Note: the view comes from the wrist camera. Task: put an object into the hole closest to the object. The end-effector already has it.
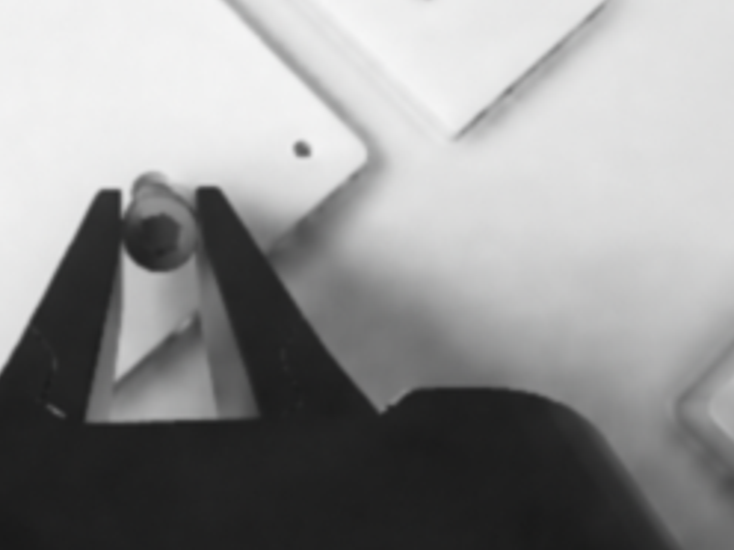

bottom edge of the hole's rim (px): (153, 214)
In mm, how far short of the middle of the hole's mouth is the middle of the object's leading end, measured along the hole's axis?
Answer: Hard to tell when looking along the axis: about 0 to 18 mm. A side view would settle it.
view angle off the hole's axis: 14°
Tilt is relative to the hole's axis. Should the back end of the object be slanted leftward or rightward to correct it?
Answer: It should be slanted leftward.
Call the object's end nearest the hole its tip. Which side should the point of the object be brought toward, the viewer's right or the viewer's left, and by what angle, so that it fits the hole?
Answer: The viewer's right, 5°
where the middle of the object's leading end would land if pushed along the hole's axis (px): (156, 206)
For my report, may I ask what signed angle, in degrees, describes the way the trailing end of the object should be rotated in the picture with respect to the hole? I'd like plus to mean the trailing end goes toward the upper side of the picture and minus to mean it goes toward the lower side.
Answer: +24°
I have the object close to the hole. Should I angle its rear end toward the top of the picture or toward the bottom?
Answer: Top
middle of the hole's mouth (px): (153, 192)
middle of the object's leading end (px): (155, 202)
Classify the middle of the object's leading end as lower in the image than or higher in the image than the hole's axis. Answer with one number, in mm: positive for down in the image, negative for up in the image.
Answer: 2.9
